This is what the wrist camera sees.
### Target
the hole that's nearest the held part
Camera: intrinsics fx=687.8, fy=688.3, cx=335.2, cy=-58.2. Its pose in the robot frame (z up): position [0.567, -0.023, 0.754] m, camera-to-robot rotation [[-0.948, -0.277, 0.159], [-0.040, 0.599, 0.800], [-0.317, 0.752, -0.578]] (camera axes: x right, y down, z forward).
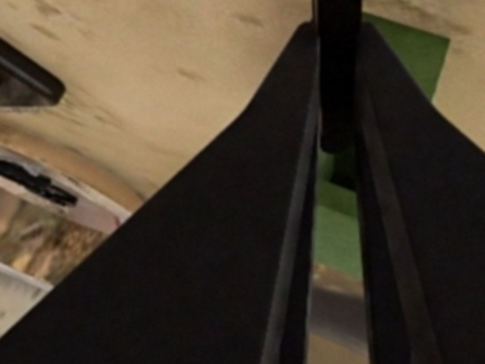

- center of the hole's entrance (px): (352, 160)
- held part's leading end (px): (337, 138)
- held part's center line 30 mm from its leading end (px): (337, 29)
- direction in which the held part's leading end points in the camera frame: [0.00, 0.76, 0.65]
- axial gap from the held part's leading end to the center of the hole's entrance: 11.9 mm
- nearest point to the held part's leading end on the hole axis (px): (353, 137)
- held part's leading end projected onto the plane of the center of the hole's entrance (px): (337, 161)
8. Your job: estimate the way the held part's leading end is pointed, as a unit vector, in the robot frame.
[-0.11, 0.97, 0.20]
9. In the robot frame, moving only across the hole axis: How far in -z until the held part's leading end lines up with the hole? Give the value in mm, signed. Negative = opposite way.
1.2
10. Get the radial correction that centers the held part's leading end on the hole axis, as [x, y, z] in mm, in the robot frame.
[-2.8, -0.1, -1.2]
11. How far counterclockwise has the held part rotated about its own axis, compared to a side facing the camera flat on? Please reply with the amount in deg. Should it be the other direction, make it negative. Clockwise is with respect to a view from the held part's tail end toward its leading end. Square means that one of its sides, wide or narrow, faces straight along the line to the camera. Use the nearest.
12
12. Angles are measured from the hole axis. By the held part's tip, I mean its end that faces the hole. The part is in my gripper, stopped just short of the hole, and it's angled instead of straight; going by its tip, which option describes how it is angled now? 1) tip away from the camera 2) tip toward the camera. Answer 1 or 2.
2
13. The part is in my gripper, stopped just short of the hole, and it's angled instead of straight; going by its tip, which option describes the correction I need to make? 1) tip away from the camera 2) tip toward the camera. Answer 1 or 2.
1
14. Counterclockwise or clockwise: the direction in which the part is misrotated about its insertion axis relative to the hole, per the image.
counterclockwise
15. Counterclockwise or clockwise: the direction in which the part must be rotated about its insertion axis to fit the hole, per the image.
clockwise
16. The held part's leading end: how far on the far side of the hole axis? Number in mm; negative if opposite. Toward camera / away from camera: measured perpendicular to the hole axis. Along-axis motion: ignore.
-0.4
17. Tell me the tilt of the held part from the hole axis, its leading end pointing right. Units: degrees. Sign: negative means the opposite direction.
1
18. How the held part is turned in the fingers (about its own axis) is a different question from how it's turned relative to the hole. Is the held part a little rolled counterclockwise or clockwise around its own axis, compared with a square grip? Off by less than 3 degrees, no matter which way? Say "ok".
counterclockwise
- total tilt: 12 degrees
